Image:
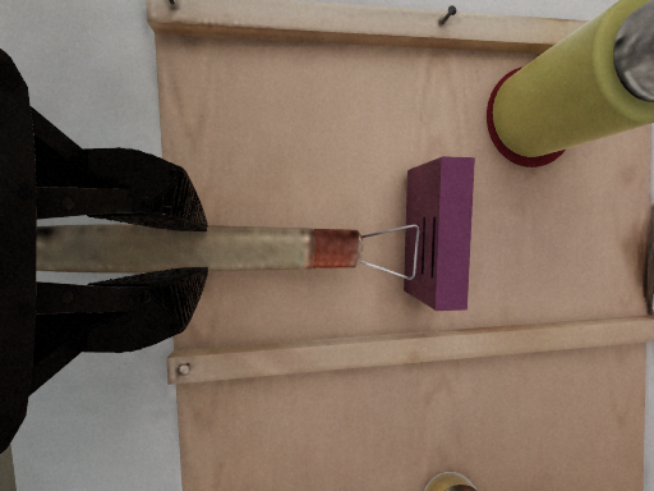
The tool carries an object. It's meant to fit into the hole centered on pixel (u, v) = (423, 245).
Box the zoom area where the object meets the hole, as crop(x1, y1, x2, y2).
crop(180, 100, 440, 360)
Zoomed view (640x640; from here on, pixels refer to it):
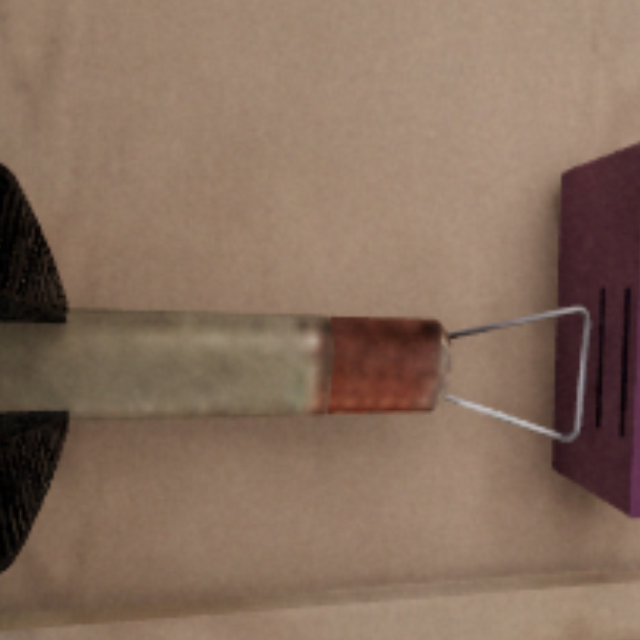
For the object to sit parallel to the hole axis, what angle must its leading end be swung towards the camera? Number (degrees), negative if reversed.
12
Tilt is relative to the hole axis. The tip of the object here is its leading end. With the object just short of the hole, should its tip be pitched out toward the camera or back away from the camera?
Out toward the camera
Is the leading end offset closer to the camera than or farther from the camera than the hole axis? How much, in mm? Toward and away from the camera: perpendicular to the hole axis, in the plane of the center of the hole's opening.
Hard to tell from this view: somewhere between 3 mm closer and 7 mm farther. I'd look again from closer, or from another side.
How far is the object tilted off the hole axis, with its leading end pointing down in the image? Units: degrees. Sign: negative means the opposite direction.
0
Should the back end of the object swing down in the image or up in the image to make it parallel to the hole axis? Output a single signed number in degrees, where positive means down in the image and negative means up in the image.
0
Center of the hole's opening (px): (600, 358)
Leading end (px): (585, 374)
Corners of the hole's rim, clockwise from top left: (600, 286), (605, 286), (600, 429), (595, 427)
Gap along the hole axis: 3 mm
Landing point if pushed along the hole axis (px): (595, 374)
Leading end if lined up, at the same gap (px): (590, 358)
